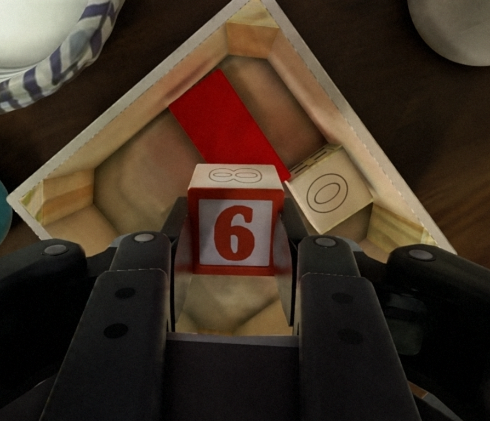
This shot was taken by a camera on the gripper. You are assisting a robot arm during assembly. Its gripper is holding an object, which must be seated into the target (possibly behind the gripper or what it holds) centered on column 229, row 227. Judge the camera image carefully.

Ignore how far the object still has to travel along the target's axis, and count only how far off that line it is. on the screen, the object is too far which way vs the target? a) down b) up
b

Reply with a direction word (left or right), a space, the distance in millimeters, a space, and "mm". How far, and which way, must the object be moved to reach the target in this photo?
left 2 mm

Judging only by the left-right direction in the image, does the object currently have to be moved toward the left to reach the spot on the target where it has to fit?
Yes

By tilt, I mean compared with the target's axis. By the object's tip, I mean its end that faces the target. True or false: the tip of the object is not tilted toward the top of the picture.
False

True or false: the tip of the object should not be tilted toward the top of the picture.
True
